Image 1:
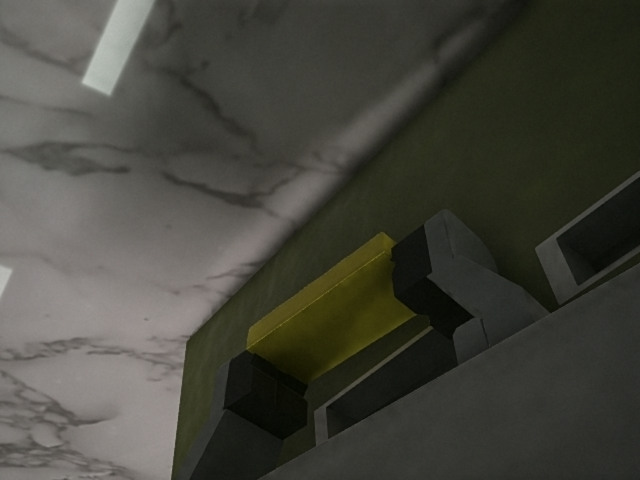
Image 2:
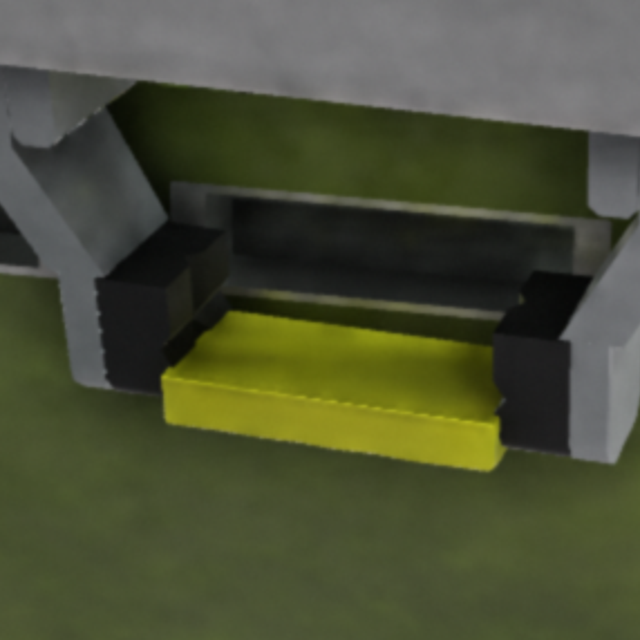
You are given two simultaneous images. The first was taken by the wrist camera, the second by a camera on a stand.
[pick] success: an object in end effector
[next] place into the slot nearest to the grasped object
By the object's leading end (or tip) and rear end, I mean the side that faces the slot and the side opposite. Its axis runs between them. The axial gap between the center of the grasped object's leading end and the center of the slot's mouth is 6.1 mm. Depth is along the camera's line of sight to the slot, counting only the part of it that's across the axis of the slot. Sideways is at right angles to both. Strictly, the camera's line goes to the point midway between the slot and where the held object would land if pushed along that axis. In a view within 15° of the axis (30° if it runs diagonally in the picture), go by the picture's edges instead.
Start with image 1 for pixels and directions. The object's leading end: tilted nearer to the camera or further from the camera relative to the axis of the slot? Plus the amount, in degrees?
2° further
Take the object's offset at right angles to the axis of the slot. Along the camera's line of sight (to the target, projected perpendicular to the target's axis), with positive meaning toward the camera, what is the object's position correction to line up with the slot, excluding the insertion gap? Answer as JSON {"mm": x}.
{"mm": 8.5}
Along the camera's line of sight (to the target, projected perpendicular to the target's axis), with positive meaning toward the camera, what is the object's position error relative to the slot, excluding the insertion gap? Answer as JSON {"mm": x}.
{"mm": -8.5}
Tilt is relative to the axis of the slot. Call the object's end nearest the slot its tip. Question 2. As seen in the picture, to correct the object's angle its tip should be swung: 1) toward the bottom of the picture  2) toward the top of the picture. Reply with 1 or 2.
2
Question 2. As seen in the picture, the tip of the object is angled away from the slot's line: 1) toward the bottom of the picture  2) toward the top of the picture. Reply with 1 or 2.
1
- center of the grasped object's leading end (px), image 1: [368, 334]
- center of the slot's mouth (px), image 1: [395, 382]
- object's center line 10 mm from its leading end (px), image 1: [339, 313]
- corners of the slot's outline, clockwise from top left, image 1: [325, 407], [468, 302], [482, 350], [329, 454]
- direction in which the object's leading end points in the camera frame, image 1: [0.70, 0.54, 0.46]
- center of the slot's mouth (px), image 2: [387, 255]
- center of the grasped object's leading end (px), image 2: [379, 353]
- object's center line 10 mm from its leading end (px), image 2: [351, 389]
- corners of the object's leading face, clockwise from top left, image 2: [224, 309], [538, 352], [537, 399], [228, 355]
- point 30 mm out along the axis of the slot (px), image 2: [330, 344]
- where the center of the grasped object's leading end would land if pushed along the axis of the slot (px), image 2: [389, 335]
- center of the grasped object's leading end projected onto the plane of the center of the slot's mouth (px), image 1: [387, 343]
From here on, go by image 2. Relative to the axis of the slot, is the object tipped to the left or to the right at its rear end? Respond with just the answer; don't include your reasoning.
left
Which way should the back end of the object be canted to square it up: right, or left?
It should be canted right.
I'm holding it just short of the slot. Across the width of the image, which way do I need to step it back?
To the left.
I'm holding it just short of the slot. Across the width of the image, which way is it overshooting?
To the right.
